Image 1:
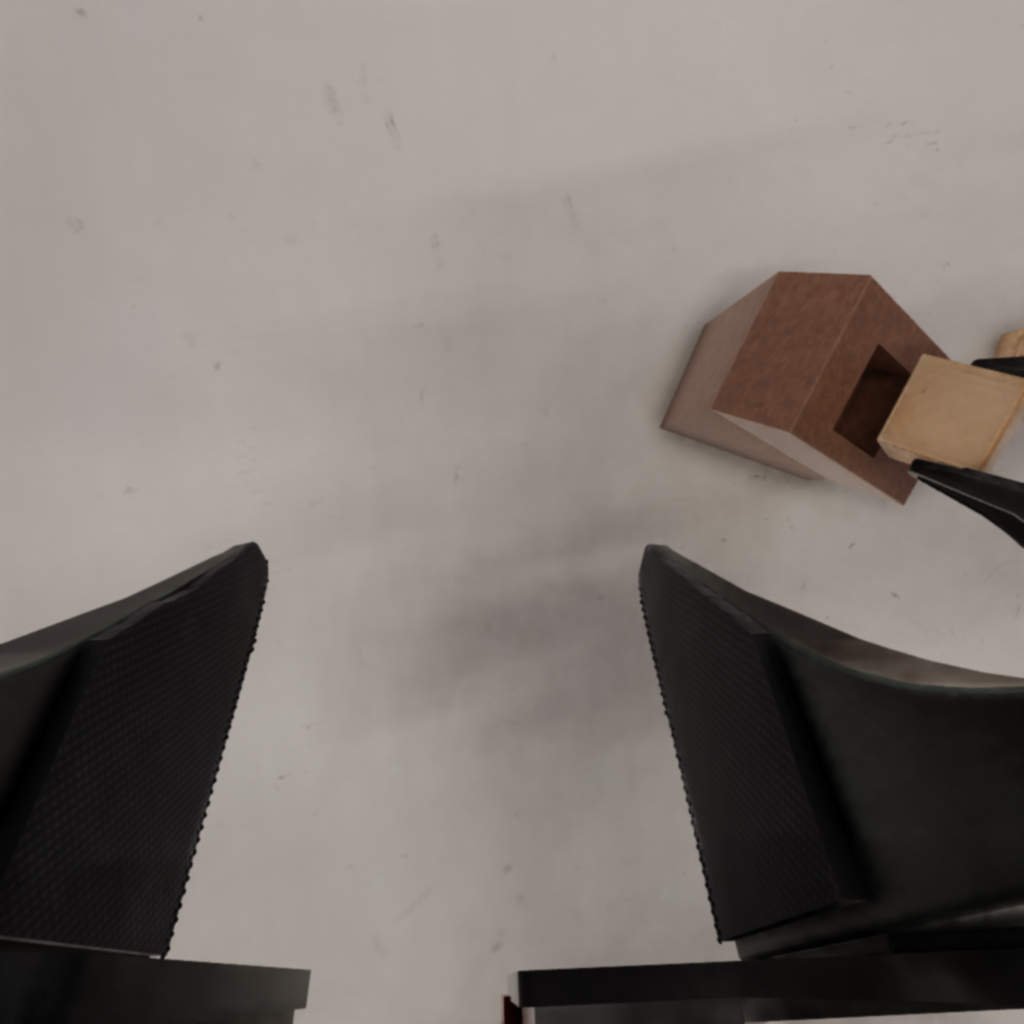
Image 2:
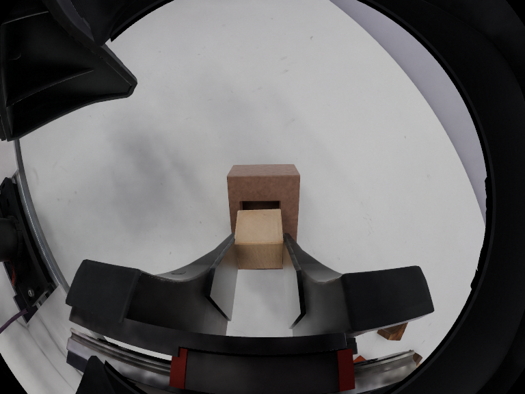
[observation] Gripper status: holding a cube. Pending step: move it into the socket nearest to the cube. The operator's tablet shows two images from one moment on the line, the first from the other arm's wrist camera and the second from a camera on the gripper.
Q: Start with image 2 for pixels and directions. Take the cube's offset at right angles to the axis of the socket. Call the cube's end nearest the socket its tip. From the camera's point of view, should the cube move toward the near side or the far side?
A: Toward the far side.
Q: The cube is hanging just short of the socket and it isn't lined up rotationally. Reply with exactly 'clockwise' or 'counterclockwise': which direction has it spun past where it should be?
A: counterclockwise
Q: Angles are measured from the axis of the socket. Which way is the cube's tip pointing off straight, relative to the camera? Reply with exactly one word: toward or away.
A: toward
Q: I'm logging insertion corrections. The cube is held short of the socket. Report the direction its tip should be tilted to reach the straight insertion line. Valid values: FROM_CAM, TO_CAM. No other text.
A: FROM_CAM
